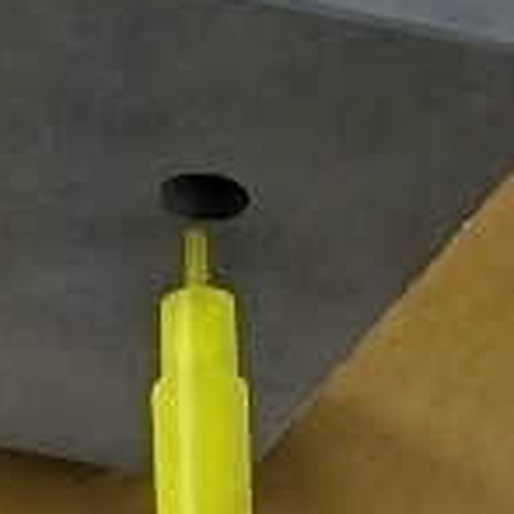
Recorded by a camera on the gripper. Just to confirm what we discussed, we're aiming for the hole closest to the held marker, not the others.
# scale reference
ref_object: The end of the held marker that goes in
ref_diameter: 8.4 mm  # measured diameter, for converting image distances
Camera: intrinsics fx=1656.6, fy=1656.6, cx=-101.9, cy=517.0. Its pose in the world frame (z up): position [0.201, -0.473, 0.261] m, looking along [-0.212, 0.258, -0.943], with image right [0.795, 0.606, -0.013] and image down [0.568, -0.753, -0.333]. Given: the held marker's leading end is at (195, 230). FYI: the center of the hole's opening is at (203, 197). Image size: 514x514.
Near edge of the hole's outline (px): (206, 173)
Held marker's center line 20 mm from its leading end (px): (200, 384)
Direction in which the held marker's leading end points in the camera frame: [0.03, -0.94, 0.34]
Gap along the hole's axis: 2.0 mm
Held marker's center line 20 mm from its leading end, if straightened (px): (177, 383)
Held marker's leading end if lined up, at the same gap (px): (201, 212)
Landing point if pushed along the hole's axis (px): (196, 216)
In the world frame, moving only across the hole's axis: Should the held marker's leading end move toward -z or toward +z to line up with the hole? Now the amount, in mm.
4.2 mm +z
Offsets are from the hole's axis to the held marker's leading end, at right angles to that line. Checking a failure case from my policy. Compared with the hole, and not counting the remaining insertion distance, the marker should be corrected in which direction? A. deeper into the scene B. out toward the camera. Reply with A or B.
B
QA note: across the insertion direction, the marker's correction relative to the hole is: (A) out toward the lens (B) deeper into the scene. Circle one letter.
A
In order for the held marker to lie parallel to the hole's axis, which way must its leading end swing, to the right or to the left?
Right
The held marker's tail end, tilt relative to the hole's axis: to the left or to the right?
Right
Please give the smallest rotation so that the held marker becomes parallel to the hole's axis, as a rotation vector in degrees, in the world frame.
[0, 0, -8]
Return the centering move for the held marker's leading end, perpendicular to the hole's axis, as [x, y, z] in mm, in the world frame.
[0.1, 0.0, 4.2]
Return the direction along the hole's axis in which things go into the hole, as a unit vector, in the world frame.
[-0.47, 0.88, 0.00]
